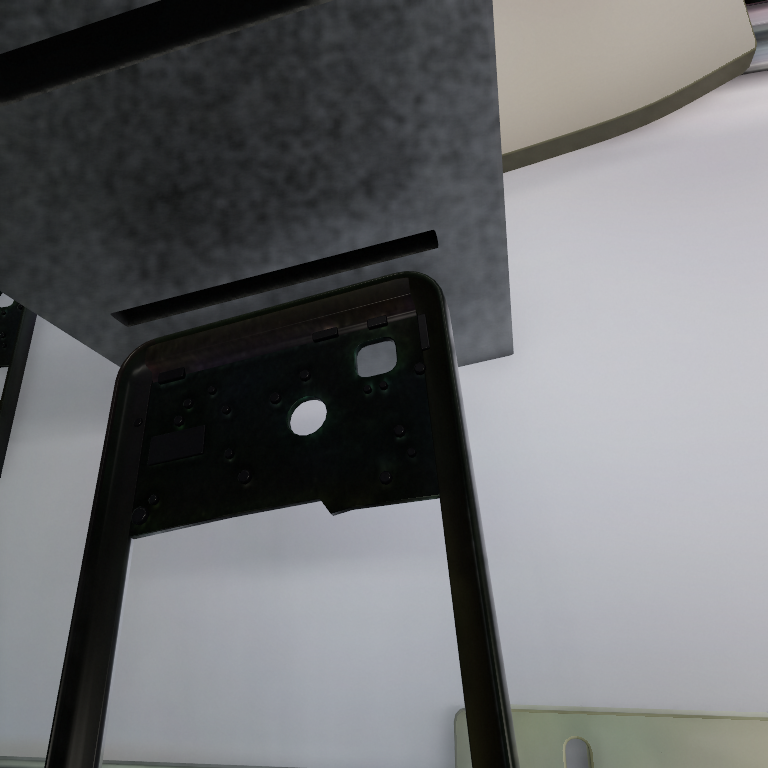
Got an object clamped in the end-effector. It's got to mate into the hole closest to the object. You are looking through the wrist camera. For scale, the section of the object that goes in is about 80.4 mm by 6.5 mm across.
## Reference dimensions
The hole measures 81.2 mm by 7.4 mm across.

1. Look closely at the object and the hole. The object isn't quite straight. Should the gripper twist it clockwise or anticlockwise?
clockwise

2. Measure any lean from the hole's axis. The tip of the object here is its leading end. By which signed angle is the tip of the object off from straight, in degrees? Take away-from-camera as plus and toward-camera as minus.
+7.1°

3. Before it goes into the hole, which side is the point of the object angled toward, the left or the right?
It's angled toward the right.
